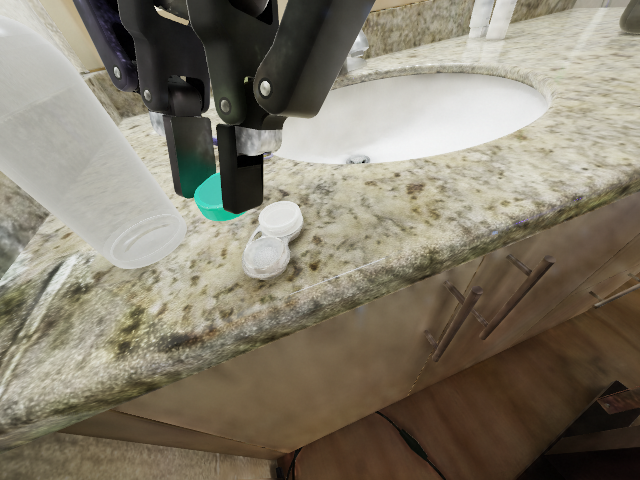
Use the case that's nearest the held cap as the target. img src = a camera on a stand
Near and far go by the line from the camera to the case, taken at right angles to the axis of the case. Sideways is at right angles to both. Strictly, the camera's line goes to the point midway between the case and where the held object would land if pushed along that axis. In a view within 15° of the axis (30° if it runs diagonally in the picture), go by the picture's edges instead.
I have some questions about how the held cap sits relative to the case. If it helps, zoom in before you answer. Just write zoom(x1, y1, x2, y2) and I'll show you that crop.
zoom(190, 170, 330, 310)
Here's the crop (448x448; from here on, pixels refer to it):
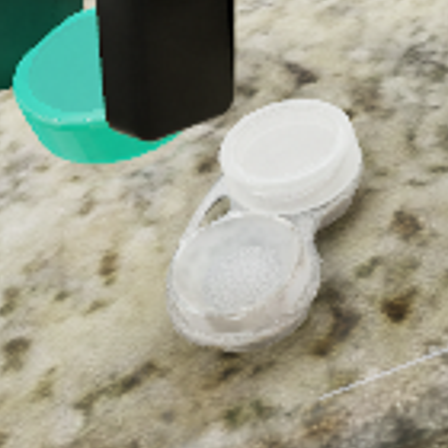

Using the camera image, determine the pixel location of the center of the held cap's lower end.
(125, 95)

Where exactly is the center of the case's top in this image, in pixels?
(235, 260)

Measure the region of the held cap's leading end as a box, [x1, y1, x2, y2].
[34, 34, 215, 165]

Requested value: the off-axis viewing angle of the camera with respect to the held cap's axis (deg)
52 degrees

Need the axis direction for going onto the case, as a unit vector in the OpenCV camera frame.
[0.14, 0.69, 0.71]

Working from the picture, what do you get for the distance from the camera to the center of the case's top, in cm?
15.6 cm

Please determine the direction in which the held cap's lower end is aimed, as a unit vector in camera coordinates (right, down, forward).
[0.10, 0.58, 0.81]

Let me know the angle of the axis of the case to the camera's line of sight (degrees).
46 degrees

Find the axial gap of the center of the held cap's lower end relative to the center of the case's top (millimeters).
37.1 mm

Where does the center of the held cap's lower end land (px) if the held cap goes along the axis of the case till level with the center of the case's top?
(198, 242)

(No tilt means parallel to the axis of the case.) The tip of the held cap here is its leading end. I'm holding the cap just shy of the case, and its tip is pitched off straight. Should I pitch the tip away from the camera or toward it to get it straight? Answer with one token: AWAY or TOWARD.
TOWARD

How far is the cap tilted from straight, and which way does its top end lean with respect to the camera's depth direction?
8 degrees, top end toward the camera

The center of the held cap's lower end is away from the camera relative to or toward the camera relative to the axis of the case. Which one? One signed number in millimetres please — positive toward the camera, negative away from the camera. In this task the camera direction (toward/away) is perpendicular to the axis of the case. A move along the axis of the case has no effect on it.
-9.4

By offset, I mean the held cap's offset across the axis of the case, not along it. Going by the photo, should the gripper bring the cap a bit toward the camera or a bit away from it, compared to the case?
A bit toward the camera, 9.4 mm.

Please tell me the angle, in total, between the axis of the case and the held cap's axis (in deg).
8 degrees

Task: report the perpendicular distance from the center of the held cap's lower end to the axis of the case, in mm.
10.6 mm
